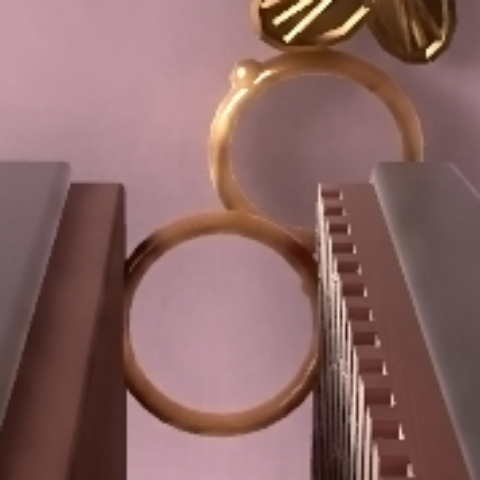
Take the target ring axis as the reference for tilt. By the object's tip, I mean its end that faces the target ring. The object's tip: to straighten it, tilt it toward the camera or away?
Toward, by 16°.
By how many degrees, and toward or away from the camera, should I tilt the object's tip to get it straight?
16 degrees, toward the camera.
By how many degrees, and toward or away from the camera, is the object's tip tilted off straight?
16 degrees, away from the camera.
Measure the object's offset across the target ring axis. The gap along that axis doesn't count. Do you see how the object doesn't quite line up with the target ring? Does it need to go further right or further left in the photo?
It needs to go further right.
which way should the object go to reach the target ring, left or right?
right
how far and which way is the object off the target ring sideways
3.9 mm left
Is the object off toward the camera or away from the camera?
away from the camera
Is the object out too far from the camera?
Yes
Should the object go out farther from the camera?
No
